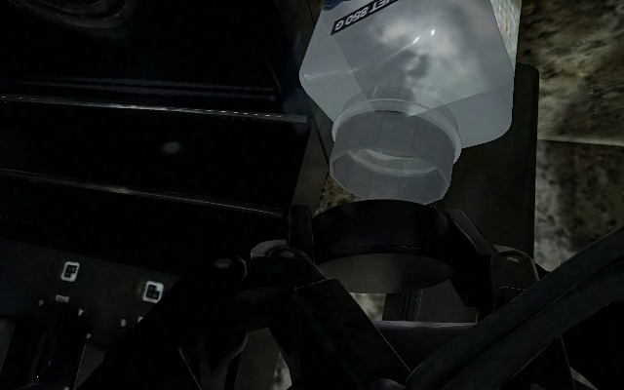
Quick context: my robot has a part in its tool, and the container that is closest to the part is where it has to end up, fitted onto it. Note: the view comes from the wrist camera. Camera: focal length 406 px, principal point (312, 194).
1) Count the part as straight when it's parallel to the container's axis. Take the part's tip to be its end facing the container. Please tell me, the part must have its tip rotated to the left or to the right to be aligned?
To the right.
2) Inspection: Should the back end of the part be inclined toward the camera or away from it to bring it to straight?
The back end should be inclined 1.9° away from the camera.
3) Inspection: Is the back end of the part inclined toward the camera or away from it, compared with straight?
The back end is inclined 1.9° toward the camera.
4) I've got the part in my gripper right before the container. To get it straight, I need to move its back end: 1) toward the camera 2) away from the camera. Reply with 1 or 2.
2
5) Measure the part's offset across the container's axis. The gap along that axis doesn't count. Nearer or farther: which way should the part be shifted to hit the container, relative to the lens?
Nearer
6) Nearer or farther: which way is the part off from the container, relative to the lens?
Farther
